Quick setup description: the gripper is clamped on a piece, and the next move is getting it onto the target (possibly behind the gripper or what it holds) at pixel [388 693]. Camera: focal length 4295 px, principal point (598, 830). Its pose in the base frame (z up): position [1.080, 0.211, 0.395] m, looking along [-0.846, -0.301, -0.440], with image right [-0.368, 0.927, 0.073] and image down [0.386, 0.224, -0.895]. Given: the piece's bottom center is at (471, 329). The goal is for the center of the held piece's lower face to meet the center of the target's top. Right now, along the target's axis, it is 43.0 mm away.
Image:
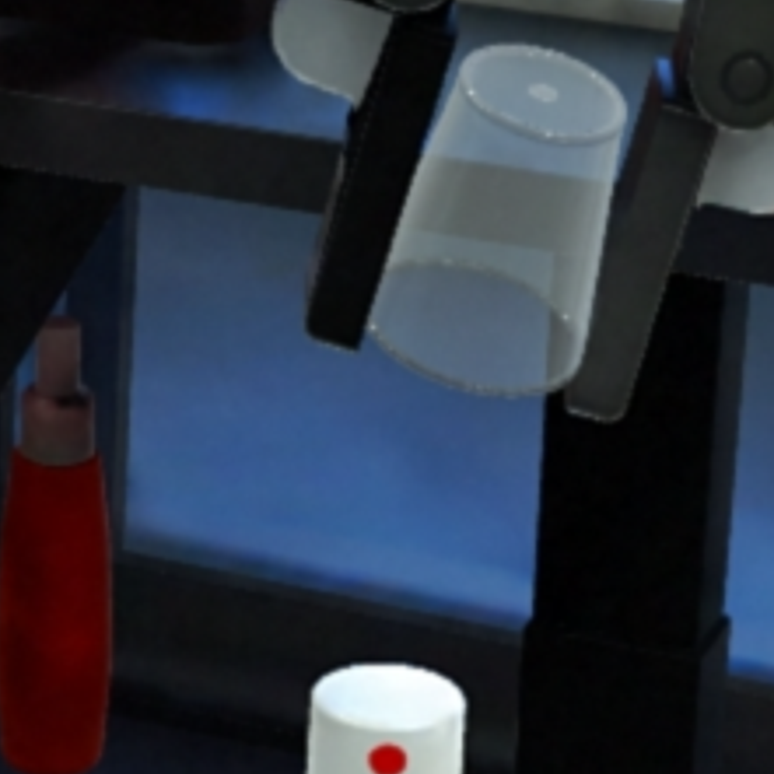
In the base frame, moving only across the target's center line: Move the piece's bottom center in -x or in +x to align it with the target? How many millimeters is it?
8 mm +x

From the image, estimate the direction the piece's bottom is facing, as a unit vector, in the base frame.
[-0.13, -0.26, -0.96]

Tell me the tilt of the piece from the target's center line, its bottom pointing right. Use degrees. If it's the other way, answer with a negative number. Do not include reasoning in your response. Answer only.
-11

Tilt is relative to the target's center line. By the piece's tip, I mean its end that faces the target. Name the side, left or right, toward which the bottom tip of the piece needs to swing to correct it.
right

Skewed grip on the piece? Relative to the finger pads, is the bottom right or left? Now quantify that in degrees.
2° right

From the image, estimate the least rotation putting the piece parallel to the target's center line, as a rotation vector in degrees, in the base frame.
[15, -7, 0]

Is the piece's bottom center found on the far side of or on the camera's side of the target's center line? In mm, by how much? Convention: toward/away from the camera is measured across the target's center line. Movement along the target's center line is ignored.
5 mm to the far side

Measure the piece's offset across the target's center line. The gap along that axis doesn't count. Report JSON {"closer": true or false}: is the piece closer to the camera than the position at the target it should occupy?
{"closer": false}

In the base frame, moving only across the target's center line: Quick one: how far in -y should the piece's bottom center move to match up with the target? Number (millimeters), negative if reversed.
4

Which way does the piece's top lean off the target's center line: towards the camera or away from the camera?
Towards

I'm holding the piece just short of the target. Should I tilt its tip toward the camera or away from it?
Toward the camera.

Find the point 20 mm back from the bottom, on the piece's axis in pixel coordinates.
(517, 179)

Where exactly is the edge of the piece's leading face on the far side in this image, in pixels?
(479, 270)

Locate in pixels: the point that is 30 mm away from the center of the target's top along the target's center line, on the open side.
(402, 450)

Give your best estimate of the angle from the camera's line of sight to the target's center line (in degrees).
65

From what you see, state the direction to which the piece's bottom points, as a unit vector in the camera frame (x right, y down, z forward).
[-0.27, 0.75, 0.61]

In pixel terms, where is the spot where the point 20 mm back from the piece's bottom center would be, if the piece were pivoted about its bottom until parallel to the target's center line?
(482, 157)

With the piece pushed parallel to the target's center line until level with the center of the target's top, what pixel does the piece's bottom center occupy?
(449, 677)

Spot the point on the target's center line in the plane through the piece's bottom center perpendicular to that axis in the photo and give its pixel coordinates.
(408, 341)

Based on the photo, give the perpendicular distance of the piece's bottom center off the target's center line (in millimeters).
9
